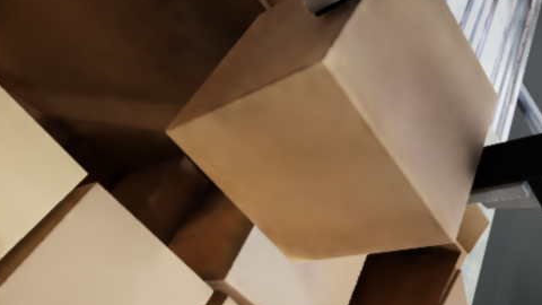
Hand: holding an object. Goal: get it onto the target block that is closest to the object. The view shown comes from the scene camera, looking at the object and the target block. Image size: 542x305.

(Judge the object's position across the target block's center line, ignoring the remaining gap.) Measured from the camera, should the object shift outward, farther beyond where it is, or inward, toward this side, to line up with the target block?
Outward
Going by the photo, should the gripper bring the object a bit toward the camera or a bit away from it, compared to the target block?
A bit away from the camera, 7.7 mm.
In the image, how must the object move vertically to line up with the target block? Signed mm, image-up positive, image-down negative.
-17.1 mm
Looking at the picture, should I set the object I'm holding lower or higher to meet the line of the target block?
lower
